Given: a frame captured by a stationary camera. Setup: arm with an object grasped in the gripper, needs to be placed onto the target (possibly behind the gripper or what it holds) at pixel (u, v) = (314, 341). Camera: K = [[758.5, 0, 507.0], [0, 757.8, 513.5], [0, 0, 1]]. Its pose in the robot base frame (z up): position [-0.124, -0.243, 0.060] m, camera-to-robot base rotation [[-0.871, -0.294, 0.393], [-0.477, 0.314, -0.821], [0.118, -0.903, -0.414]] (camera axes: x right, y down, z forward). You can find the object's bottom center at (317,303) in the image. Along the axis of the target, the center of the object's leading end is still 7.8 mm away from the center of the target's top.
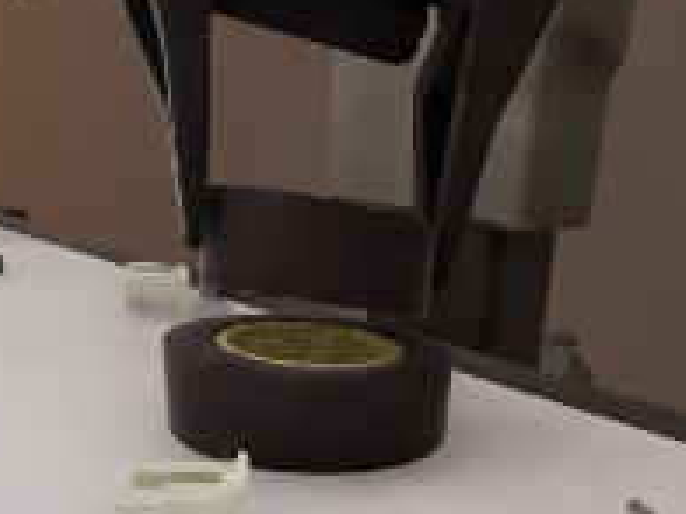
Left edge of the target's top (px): (163,331)
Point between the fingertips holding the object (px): (322,266)
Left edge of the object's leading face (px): (200,284)
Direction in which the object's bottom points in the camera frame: [-0.15, 0.96, 0.23]
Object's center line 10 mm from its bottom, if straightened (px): (317,255)
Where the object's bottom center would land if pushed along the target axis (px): (316,338)

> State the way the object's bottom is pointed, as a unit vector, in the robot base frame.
[-0.06, 0.18, -0.98]

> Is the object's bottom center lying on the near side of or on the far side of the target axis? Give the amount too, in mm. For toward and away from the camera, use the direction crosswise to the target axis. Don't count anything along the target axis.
Hard to tell from this view: somewhere between 2.0 mm to the near side and 13.0 mm to the far side. I'd look again from closer, or from another side.

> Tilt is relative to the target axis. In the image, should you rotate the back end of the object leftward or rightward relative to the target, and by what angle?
Leftward, 4°

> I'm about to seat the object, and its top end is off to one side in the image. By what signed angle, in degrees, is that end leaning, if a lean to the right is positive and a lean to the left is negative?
4°

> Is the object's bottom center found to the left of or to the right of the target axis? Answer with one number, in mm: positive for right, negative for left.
0.5

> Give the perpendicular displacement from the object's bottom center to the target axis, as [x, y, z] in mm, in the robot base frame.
[-1.8, 2.8, 0.0]

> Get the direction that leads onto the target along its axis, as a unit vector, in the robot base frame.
[0.00, 0.00, -1.00]

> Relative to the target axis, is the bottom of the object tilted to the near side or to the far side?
Near side

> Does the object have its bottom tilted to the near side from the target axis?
Yes

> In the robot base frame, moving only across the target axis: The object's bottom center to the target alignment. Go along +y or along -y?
+y
